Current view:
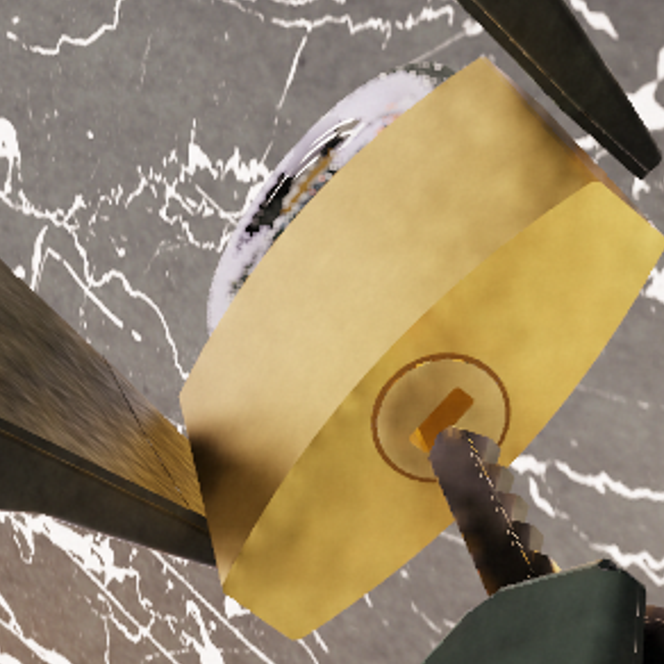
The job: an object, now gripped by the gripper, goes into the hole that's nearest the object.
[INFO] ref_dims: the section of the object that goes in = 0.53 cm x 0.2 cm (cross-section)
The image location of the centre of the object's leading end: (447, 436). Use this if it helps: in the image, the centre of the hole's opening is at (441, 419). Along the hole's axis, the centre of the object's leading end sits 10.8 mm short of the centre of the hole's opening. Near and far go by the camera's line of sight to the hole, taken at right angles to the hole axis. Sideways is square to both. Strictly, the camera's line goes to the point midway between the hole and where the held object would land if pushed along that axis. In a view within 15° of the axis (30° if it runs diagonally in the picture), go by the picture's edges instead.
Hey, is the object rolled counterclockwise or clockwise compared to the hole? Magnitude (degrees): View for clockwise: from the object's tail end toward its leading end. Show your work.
Across its leading end, its midline runs from (429, 450) to (464, 423)
Matched to the hole, that would run from (431, 452) to (462, 421)
So it's rolled about 10° clockwise
Final answer: clockwise, 10 degrees

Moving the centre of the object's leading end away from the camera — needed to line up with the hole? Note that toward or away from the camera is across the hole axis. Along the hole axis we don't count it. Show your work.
Leading end at (447, 436), hole at (441, 419)
Gap along the axis ≈ 10.8 mm
Pushed straight in, it lands at (417, 380)
Its miss has a component of 46.1 px towards the camera
Scale that way ≈ 10.71 px/mm
Offset = 46.1 / 10.71 = 4.3 mm
Final answer: yes

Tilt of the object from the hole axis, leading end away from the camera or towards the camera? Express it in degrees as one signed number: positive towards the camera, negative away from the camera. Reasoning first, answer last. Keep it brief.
If it were straight, the object would be seen about 29° from end-on
It's seen about 40° from end-on
Its tail end leans 40 - 29 = 11° away from the camera, so its leading end points towards the camera
Final answer: 11
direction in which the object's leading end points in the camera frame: [-0.22, -0.51, 0.84]
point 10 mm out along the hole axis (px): (470, 473)
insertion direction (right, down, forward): [-0.16, -0.34, 0.93]
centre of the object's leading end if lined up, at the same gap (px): (472, 478)
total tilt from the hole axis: 11 degrees
